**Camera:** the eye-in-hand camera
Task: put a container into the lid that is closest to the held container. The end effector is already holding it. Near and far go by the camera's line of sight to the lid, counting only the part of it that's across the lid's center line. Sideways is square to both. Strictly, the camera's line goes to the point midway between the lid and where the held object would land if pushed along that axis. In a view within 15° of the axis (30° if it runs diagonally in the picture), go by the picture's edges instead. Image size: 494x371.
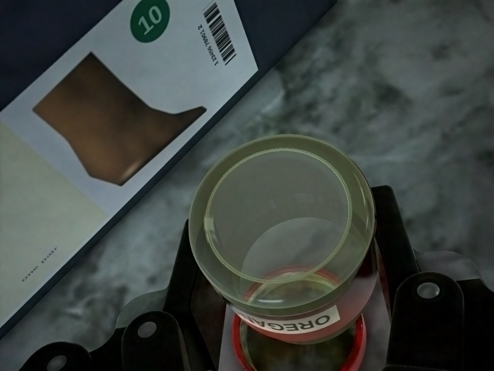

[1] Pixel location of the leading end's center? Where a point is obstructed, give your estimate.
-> x=304, y=277
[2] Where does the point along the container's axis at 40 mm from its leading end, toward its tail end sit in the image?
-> x=281, y=225
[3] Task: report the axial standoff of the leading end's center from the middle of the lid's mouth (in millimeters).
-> 21.1 mm
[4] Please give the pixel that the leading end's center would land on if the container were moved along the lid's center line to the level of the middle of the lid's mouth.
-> x=314, y=298
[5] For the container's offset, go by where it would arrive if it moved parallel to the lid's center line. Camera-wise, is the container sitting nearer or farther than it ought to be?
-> farther
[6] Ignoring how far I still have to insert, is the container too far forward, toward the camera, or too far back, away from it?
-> It's too far back.
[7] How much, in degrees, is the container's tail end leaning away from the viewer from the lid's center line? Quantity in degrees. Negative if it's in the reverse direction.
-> -1
